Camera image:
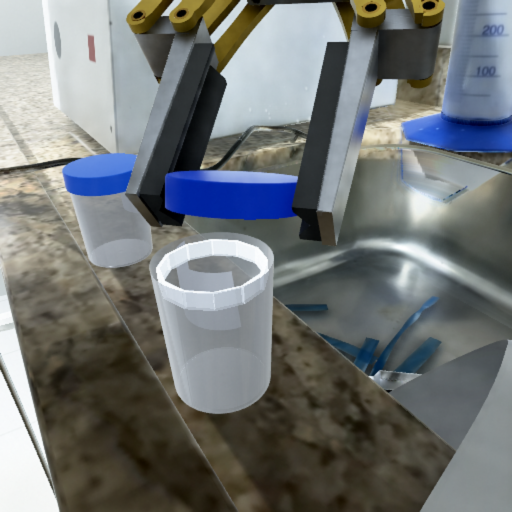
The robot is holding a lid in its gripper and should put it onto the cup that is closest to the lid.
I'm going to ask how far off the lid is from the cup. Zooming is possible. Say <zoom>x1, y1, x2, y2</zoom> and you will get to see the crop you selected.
<zoom>110, 70, 420, 380</zoom>
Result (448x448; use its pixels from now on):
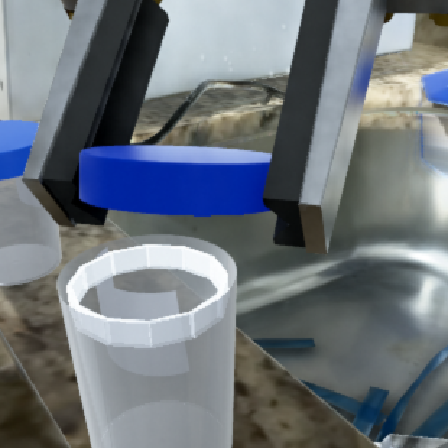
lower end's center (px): [181, 198]
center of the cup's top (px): [148, 279]
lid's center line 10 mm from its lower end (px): [182, 154]
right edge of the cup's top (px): [228, 273]
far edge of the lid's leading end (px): [175, 185]
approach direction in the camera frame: [0.04, 0.88, 0.48]
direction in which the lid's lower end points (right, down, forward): [-0.04, 0.97, 0.24]
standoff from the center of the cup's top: 22.0 mm
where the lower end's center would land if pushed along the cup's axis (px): [186, 282]
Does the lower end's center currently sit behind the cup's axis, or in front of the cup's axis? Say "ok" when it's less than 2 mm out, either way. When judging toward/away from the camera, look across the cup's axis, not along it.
in front
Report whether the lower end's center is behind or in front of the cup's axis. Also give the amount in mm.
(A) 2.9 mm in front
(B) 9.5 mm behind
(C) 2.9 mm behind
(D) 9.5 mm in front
A
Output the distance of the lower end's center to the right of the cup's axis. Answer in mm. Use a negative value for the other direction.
9.3
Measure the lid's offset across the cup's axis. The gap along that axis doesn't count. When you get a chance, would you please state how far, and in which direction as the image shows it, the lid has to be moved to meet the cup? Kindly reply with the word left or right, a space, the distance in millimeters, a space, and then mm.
left 9.3 mm
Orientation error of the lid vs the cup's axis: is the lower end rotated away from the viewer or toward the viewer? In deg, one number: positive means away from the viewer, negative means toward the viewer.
-14
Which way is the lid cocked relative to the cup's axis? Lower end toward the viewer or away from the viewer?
toward
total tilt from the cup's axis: 15°
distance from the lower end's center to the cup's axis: 9.8 mm
